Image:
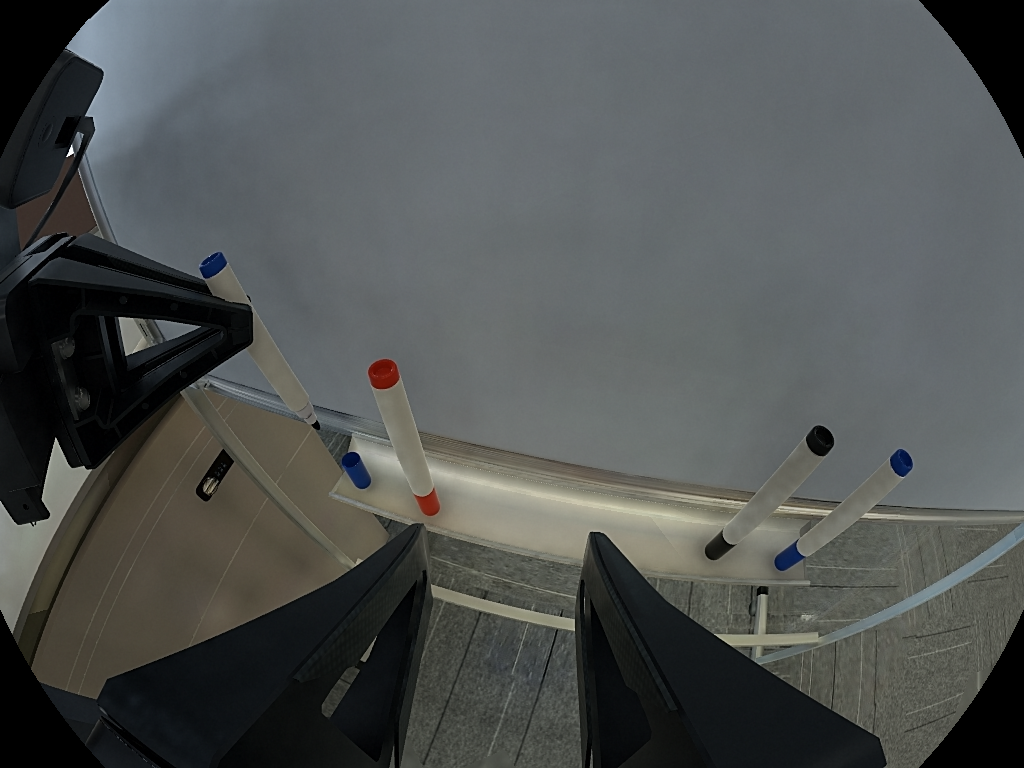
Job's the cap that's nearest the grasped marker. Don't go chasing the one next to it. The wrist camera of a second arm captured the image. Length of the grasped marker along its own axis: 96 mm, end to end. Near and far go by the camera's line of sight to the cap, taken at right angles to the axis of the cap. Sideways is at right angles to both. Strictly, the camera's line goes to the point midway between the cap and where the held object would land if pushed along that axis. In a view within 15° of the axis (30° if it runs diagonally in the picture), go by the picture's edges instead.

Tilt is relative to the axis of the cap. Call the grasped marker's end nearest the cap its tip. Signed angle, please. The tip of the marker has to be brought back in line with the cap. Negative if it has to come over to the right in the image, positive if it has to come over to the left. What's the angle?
4.9°

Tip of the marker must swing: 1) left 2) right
1

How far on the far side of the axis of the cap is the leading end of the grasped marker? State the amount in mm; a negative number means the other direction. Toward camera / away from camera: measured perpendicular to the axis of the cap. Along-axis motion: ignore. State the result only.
+8.1

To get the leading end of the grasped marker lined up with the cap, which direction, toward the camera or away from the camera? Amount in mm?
toward, 8.1 mm

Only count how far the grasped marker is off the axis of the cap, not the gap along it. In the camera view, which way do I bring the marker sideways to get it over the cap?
To the right

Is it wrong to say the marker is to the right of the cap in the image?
Yes

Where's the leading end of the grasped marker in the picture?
(319, 429)

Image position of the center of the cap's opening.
(350, 459)

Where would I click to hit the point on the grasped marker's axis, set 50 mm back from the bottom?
(266, 354)

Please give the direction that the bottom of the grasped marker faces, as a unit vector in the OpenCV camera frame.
[0.11, 0.67, 0.74]

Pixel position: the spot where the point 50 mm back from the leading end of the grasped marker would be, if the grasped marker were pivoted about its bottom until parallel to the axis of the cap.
(276, 351)

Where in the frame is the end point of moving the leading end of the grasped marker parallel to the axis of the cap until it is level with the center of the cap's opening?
(335, 455)

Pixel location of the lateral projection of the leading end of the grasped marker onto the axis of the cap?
(335, 433)
